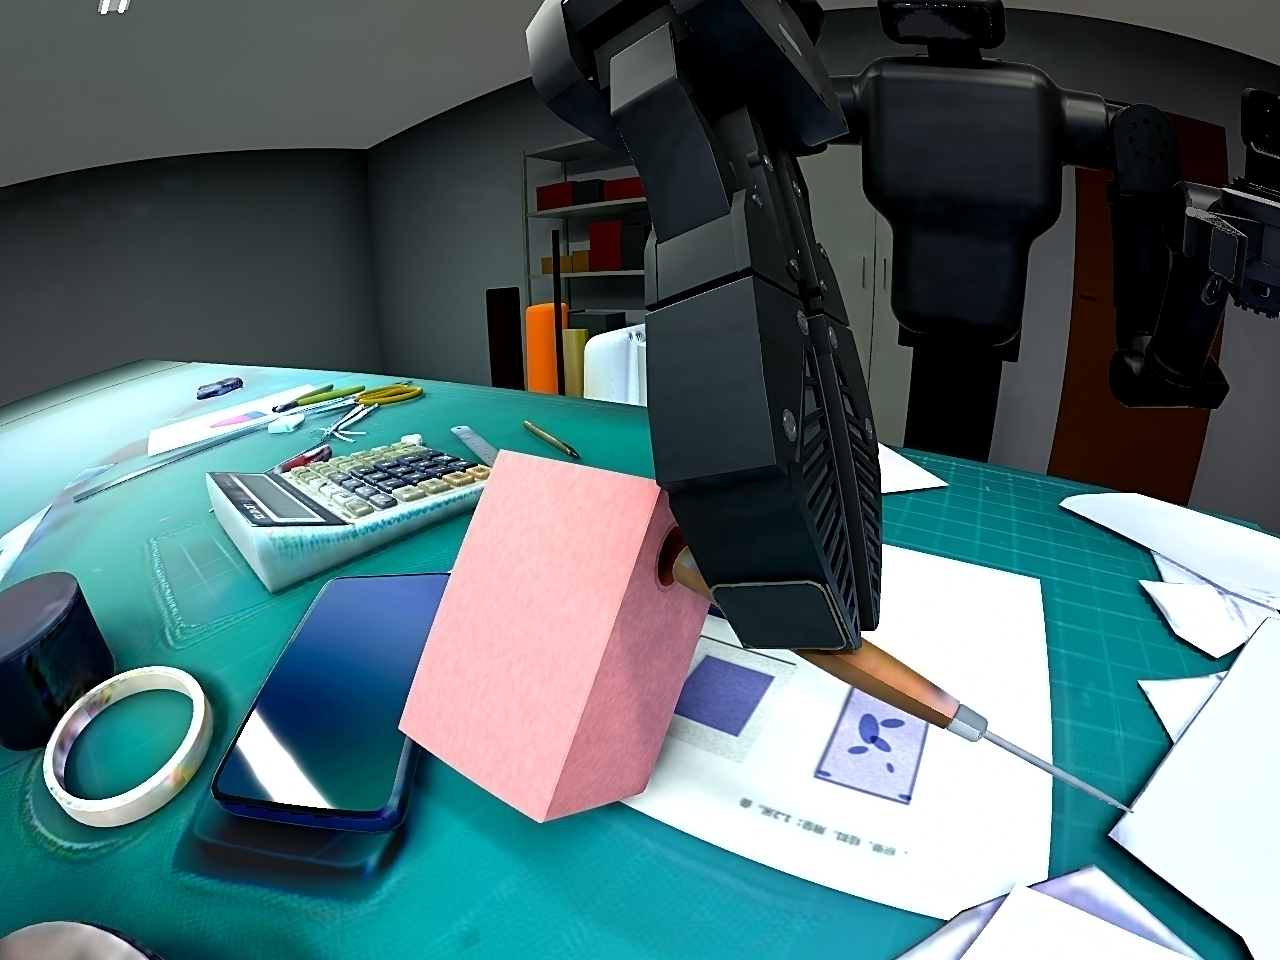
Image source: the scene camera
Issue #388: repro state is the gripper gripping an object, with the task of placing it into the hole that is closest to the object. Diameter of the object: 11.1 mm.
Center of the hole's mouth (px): (673, 555)
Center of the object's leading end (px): (683, 560)
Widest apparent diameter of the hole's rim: 64 px
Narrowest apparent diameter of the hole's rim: 26 px
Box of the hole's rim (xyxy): [657, 524, 687, 586]
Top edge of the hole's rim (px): (681, 525)
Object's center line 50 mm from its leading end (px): (852, 660)
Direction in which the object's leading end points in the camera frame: [-0.74, -0.40, 0.55]
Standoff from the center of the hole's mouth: 3 mm
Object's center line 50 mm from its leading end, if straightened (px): (874, 608)
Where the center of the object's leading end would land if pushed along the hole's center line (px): (672, 557)

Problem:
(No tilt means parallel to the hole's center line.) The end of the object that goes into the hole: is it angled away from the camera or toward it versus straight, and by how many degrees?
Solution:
Away from the camera, 3°

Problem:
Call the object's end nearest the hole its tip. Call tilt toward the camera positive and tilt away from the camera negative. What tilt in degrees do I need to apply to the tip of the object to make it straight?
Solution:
+3°

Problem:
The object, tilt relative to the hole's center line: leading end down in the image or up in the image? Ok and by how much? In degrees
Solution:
Up, 15°
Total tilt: 15°
